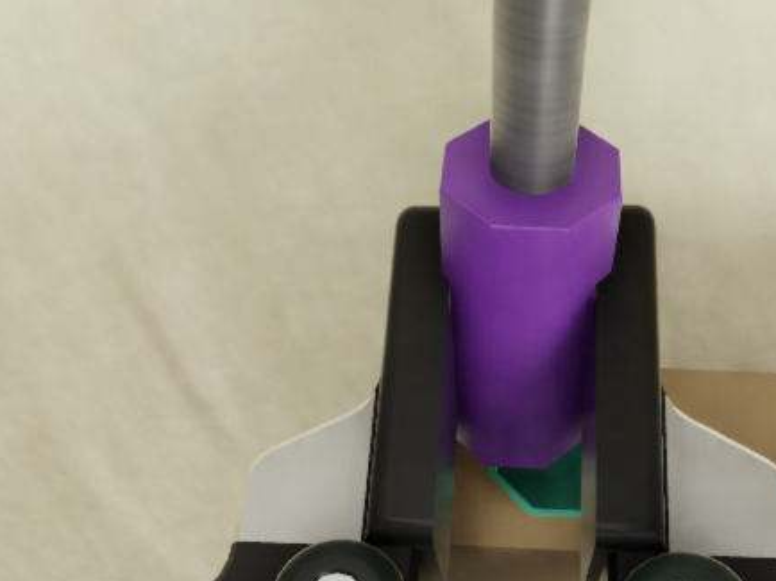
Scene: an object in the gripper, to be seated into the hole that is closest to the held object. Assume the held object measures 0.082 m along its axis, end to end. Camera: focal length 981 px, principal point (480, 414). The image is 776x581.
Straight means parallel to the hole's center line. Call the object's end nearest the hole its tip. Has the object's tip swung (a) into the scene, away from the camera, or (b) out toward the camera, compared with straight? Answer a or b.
b
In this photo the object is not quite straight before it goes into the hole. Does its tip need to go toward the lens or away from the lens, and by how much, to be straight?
Away from the lens, 8°
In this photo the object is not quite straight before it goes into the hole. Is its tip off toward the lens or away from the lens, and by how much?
Toward the lens, 8°
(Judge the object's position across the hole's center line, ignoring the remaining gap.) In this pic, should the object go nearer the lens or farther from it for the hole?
Farther
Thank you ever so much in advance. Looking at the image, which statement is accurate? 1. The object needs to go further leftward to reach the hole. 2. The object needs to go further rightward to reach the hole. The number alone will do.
2
